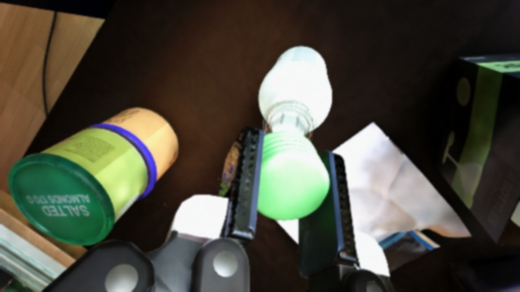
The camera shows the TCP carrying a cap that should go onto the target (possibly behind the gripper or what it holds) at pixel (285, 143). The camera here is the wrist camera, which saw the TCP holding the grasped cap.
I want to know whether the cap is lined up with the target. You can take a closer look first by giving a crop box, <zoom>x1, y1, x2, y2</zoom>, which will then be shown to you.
<zoom>190, 80, 330, 220</zoom>
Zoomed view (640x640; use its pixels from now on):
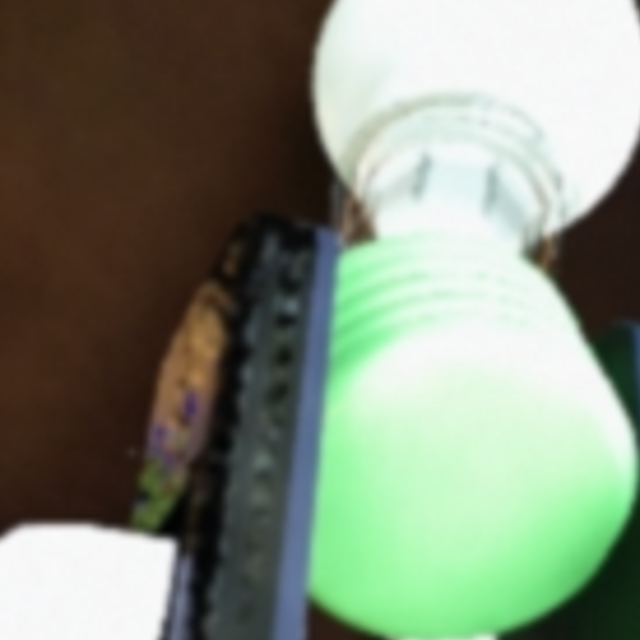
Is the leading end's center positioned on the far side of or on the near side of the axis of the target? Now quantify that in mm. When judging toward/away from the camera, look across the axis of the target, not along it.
near side, 5.2 mm
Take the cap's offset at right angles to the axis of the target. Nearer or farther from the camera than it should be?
nearer
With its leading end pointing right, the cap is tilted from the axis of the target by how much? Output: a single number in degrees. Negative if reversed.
-15
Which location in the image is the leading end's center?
(415, 373)
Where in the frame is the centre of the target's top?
(436, 288)
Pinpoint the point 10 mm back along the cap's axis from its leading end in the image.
(437, 443)
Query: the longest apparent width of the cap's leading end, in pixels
325 px
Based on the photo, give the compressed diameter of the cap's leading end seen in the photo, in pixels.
277 px
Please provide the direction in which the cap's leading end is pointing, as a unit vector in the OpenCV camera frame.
[-0.09, -0.45, 0.89]
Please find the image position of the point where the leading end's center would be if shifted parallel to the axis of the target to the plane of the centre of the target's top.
(443, 240)
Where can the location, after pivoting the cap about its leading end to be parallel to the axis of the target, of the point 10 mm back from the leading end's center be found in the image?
(401, 441)
